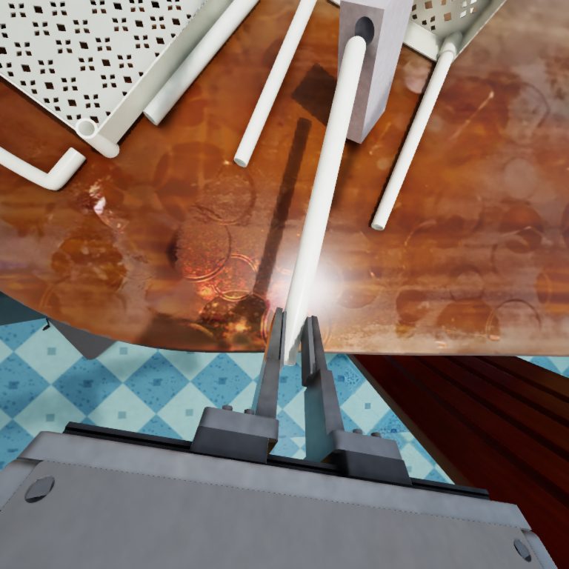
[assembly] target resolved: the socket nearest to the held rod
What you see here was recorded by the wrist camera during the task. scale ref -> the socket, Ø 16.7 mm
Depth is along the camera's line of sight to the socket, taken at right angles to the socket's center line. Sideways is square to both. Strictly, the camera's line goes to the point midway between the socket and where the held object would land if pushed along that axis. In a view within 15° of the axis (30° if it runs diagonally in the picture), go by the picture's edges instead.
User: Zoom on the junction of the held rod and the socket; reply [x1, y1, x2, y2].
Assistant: [270, 0, 390, 120]
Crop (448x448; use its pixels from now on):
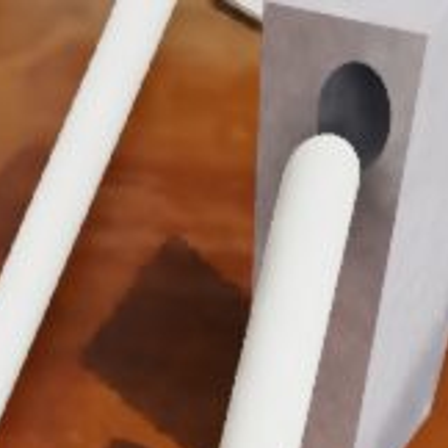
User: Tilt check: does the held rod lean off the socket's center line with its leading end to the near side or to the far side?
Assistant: far side
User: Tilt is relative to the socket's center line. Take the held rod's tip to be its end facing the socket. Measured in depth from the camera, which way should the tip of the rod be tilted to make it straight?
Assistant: Toward the camera
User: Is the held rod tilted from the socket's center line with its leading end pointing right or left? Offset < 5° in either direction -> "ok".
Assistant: left
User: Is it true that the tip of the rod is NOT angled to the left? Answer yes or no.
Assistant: no
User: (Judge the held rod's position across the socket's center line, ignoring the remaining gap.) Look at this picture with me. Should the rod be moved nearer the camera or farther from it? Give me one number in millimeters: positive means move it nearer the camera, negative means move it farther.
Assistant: +4.1 mm
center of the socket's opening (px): [352, 120]
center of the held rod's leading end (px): [320, 180]
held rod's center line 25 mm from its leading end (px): [296, 286]
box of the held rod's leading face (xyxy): [282, 133, 359, 223]
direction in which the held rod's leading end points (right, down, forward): [0.23, -0.97, 0.09]
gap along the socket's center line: 9.3 mm
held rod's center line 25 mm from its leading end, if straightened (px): [252, 271]
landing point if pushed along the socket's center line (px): [345, 147]
